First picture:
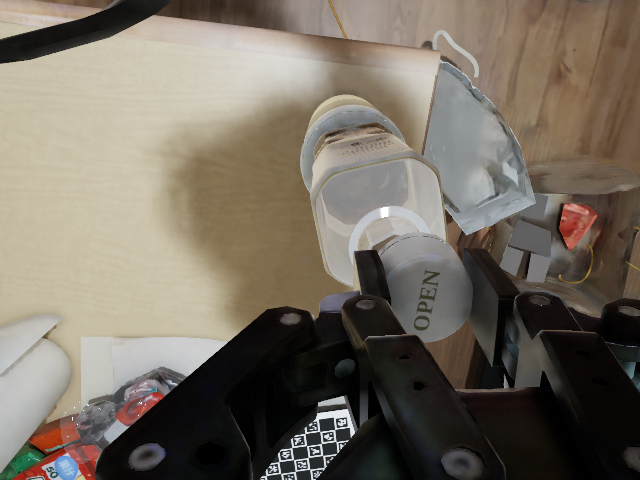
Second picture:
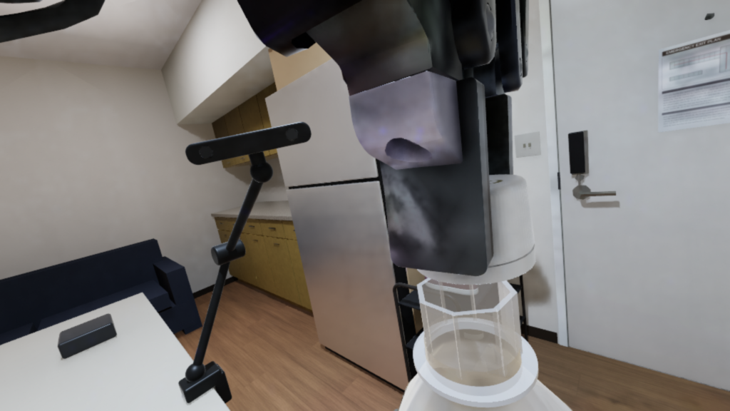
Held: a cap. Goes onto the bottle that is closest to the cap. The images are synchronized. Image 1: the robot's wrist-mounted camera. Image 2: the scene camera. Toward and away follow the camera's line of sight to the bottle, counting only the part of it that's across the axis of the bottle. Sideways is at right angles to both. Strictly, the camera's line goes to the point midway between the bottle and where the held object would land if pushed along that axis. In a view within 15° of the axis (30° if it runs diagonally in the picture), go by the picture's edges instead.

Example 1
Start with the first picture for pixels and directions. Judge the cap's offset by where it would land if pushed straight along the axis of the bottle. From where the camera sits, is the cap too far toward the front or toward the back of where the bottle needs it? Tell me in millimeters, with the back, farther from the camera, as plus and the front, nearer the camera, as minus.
+3.5 mm

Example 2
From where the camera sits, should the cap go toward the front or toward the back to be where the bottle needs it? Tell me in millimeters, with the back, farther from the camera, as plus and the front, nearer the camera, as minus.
-3.5 mm

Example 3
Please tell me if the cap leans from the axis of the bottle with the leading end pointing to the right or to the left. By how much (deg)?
0°

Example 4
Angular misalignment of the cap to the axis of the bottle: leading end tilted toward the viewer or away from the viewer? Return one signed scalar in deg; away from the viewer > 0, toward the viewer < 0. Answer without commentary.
1

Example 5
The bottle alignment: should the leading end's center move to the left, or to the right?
Left

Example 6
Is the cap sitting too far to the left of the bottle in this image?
No
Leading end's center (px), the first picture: (415, 275)
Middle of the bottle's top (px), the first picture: (397, 264)
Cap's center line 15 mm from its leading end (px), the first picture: (423, 292)
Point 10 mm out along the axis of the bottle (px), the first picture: (402, 275)
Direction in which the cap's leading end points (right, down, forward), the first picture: [0.01, -0.30, 0.95]
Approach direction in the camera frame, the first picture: [0.00, -0.31, 0.95]
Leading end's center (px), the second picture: (470, 258)
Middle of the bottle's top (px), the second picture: (462, 288)
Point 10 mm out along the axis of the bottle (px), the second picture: (458, 253)
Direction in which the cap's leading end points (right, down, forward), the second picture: [0.19, 0.97, 0.17]
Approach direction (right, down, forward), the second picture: [0.17, 0.97, 0.17]
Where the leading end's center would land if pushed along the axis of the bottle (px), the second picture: (473, 280)
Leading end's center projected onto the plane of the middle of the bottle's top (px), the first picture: (412, 268)

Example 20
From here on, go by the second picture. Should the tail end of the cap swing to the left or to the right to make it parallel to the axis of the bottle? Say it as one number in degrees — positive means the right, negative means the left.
1
